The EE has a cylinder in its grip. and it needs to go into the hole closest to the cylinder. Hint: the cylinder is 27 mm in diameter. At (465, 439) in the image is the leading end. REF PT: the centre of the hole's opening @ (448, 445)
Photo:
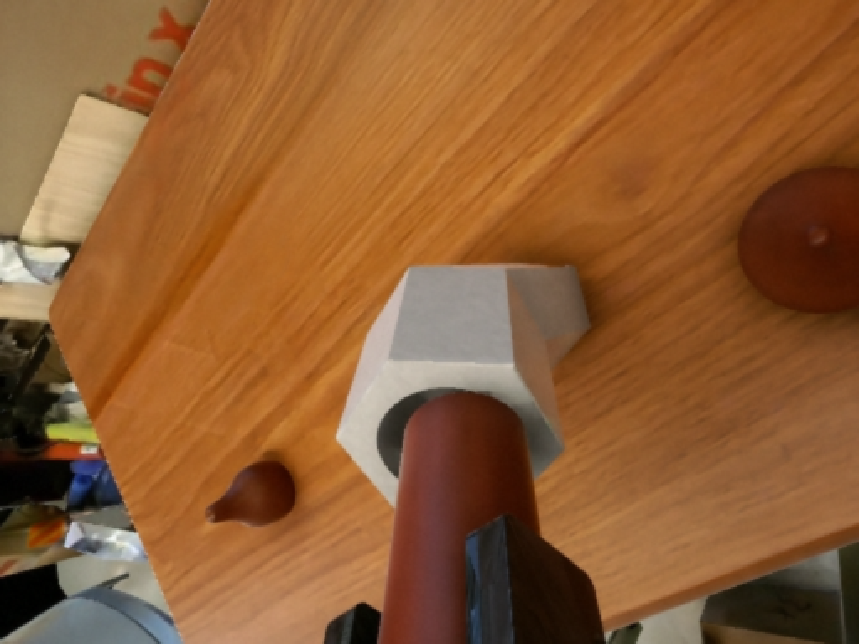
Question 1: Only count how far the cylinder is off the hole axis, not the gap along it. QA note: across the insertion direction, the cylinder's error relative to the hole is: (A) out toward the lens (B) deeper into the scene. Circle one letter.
A

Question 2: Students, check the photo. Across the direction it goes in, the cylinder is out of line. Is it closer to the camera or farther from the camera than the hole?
Closer

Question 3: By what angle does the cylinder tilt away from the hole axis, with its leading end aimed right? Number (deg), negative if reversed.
-1.3

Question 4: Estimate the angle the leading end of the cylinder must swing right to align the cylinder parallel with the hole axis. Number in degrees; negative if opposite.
+1.3

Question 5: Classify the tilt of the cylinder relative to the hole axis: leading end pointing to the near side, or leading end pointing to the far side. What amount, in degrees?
Far side, 0.1 degrees
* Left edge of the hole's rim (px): (376, 441)
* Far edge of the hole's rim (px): (447, 496)
